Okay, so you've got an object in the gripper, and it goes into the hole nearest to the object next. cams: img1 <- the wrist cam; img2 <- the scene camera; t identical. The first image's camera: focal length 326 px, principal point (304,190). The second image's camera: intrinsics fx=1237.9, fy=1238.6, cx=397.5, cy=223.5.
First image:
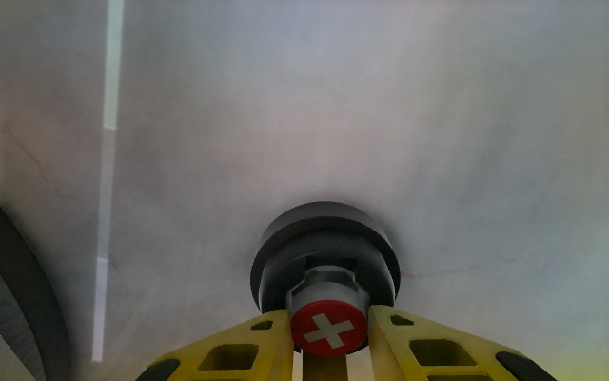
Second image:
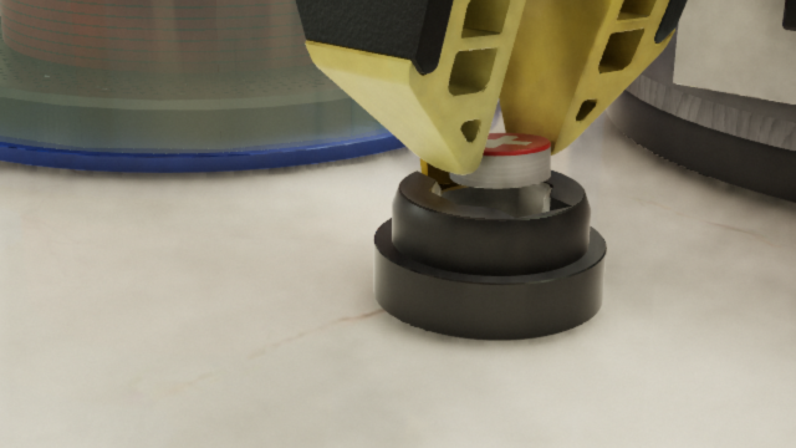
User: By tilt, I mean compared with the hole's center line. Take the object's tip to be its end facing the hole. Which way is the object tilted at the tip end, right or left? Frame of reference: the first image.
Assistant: Right
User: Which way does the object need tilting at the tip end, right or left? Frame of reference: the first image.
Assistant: Left
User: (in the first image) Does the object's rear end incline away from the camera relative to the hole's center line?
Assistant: Yes
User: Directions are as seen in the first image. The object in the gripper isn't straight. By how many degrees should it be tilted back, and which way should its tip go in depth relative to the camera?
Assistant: 6.1°, tip away from the camera
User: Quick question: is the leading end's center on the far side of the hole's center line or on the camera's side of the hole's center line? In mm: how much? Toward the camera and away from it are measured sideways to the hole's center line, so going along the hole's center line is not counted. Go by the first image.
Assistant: 0.5 mm to the camera's side
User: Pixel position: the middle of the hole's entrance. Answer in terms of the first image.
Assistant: (327,303)
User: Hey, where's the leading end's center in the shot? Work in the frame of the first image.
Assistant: (327,309)
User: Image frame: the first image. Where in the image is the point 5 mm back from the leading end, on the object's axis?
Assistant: (328,322)
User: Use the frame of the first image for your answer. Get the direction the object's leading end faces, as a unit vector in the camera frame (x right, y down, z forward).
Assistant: [0.02, -0.45, 0.89]
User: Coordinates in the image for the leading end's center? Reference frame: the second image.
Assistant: (500,177)
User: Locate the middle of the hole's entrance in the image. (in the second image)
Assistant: (497,190)
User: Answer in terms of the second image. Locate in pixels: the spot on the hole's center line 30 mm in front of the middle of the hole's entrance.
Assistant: (502,55)
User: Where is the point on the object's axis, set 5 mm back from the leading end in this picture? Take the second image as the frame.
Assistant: (499,155)
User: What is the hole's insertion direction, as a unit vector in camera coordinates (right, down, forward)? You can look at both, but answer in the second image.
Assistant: [-0.01, 0.94, 0.34]
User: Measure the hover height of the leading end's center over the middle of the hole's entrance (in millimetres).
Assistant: 3.0
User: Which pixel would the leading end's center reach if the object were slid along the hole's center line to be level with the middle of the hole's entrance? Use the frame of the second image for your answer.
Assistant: (499,190)
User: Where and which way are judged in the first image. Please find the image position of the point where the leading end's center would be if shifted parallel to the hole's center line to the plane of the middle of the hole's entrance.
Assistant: (326,302)
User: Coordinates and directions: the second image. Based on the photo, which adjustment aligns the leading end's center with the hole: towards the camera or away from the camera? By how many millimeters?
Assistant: 0.1 mm away
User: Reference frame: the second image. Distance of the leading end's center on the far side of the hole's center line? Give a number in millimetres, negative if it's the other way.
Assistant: -0.1
